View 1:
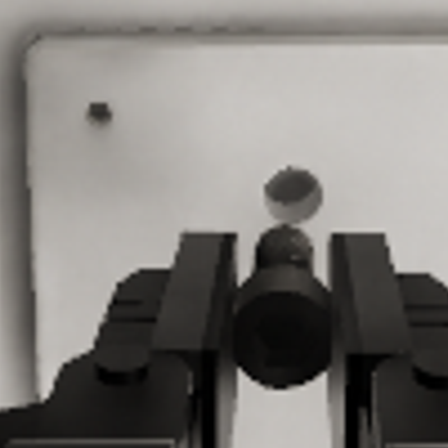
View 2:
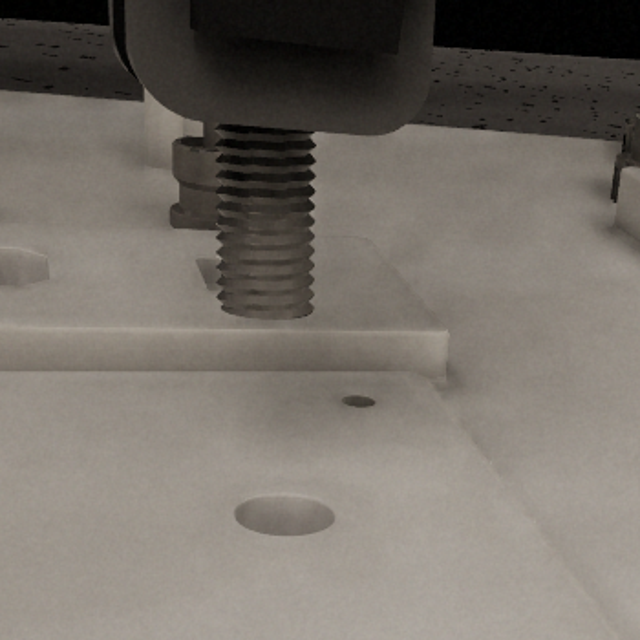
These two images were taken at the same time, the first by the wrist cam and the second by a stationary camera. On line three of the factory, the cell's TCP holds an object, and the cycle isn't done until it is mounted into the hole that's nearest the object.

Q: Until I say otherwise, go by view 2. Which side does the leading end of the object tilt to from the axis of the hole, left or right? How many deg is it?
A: Right, 1°
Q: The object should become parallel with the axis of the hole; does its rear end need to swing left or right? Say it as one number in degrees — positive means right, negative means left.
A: +1
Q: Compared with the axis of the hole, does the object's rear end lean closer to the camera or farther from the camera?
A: Farther
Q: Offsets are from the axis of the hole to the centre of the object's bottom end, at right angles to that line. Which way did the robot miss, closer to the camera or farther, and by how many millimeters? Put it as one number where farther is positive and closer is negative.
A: +2.5 mm
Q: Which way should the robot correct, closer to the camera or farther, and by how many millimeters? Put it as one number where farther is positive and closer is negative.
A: -2.5 mm
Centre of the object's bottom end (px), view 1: [284, 252]
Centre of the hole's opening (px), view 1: [292, 196]
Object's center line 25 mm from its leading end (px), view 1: [282, 329]
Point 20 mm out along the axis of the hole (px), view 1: [305, 243]
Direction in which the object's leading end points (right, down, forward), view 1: [0.03, -0.25, 0.97]
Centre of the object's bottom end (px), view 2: [265, 309]
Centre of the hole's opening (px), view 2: [285, 513]
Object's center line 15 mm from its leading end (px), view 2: [265, 134]
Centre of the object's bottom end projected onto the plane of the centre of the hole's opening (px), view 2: [262, 501]
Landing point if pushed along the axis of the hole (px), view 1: [274, 207]
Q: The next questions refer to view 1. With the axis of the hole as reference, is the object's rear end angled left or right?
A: Left
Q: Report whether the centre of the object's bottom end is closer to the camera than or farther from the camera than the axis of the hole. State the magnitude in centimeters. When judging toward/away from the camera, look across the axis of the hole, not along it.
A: Farther, 0.09 cm
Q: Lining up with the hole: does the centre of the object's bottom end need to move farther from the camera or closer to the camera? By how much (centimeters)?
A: Closer, 0.09 cm
